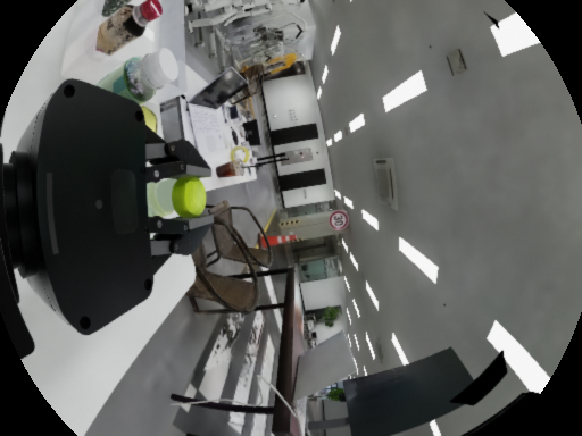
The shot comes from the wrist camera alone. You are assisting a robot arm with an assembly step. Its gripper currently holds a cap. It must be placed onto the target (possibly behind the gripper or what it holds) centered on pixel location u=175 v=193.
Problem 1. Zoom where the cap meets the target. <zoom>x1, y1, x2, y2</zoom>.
<zoom>110, 130, 230, 250</zoom>
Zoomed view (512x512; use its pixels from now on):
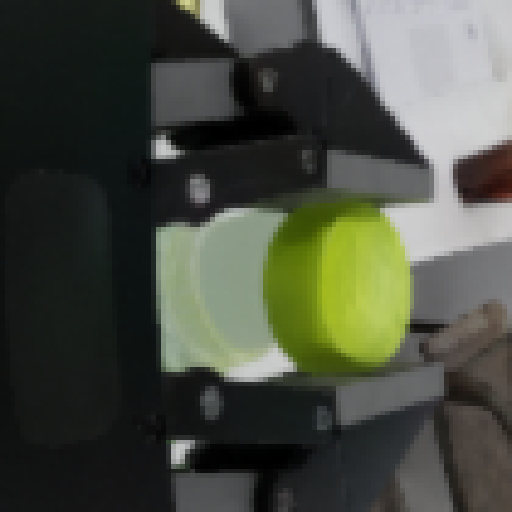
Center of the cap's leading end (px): [318, 289]
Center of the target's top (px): [280, 273]
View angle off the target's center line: 57 degrees
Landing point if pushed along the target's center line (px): [270, 301]
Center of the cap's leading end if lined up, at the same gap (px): [327, 260]
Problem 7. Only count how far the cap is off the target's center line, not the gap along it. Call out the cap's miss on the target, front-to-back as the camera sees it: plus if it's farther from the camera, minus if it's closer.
-5.5 mm
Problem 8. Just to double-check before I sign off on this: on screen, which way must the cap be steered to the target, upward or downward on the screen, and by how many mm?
Upward, 4.7 mm
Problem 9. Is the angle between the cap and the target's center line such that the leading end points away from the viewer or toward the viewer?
Away
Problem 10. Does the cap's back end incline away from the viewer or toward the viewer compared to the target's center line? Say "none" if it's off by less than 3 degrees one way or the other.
Toward
